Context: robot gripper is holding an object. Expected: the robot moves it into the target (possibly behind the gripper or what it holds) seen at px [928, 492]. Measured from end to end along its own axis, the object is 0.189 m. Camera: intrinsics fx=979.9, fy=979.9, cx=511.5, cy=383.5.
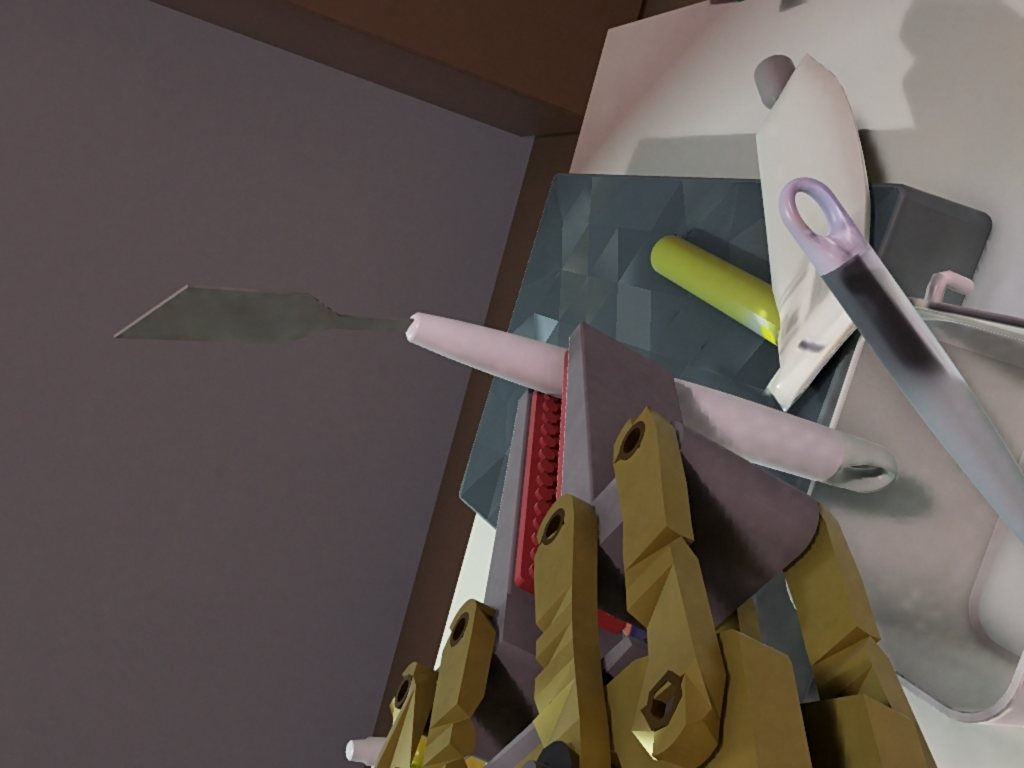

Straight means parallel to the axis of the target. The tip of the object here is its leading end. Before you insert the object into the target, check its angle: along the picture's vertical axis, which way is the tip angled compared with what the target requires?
Down
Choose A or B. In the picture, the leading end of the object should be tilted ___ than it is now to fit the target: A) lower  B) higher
B
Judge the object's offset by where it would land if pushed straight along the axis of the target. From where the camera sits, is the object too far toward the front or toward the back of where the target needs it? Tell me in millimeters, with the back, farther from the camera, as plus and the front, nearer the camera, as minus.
+13 mm
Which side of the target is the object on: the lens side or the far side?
the far side
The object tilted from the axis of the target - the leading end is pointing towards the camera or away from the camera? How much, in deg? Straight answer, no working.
away, 1°
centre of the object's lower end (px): (890, 475)
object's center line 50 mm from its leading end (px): (746, 431)
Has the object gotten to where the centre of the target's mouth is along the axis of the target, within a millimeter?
yes
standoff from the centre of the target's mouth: 0 mm
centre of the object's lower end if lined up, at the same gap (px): (928, 491)
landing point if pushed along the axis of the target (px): (890, 475)
